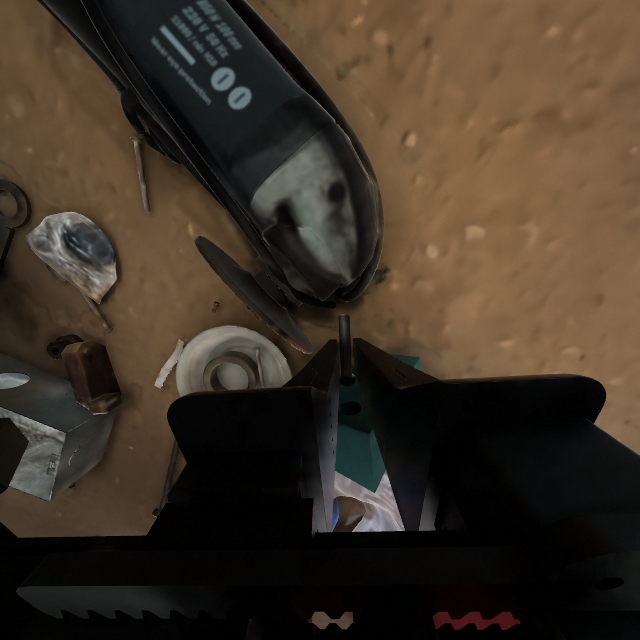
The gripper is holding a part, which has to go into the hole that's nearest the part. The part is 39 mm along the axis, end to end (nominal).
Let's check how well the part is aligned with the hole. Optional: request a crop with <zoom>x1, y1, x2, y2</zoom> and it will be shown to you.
<zoom>260, 300, 410, 450</zoom>
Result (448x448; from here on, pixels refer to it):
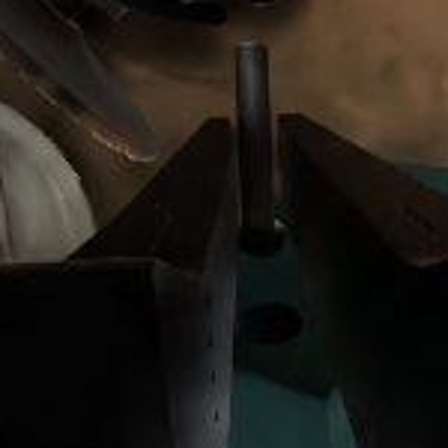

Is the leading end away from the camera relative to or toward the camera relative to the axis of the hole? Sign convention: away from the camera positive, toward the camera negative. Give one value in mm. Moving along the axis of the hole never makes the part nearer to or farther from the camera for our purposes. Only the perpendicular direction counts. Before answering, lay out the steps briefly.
Leading end at [259, 250], hole at [268, 322]
Gap along the axis ≈ 14.7 mm
Pushed straight in, it lands at [267, 321]
Its miss has a component of 1.4 px away from the camera
Scale that way ≈ 3.24 px/mm
Offset = 1.4 / 3.24 = 0.4 mm
=> 0.4

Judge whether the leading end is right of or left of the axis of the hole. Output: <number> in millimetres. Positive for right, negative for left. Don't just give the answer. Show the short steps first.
Leading end at [259, 250], hole at [268, 322]
Gap along the axis ≈ 14.7 mm
Pushed straight in, it lands at [267, 321]
Its miss has a component of 0.5 px left
Scale that way ≈ 5.29 px/mm
Offset = 0.5 / 5.29 = 0.1 mm
=> -0.1

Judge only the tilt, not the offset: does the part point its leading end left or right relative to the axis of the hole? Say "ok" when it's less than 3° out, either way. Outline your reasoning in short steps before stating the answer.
Leading end at [259, 250]
30 mm back along its center line: [253, 94]
If it were straight, that would be at [241, 94]
The difference has a component of 11.4 px right
At about 5.7 px/mm, that's 11.4 / 5.7 = 2.0 mm
Its back end leans asin(2.0 / 30) = 4° that way, so its leading end points left
=> Left

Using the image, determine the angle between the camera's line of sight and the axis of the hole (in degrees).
56°

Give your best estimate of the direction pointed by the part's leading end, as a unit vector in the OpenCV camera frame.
[0.06, 0.98, 0.20]
